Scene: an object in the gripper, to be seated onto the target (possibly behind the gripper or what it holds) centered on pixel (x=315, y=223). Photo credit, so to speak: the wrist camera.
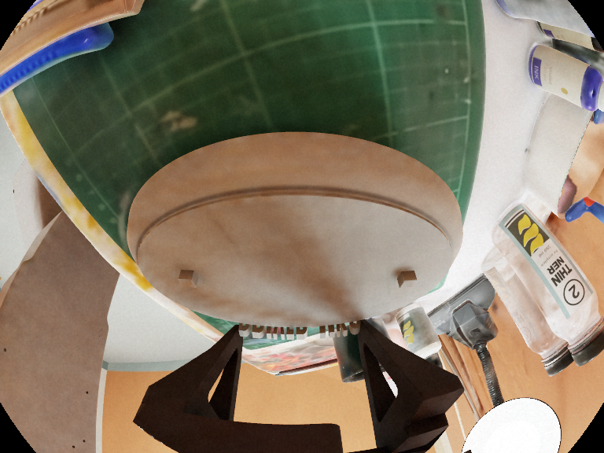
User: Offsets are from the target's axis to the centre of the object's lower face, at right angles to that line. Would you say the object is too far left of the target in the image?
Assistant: Yes
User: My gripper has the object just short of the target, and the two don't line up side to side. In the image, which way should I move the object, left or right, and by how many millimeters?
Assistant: Right, 14.5 mm
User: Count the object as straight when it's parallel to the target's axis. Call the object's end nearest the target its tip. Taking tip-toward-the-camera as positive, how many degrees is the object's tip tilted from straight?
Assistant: 4.4 degrees
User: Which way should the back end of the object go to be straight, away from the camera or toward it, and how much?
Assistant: Toward the camera, 4.4 degrees.
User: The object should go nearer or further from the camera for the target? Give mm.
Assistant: Further, 5.7 mm.
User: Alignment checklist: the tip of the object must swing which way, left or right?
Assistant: left
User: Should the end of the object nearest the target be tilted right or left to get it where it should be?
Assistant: left
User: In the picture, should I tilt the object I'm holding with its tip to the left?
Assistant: Yes
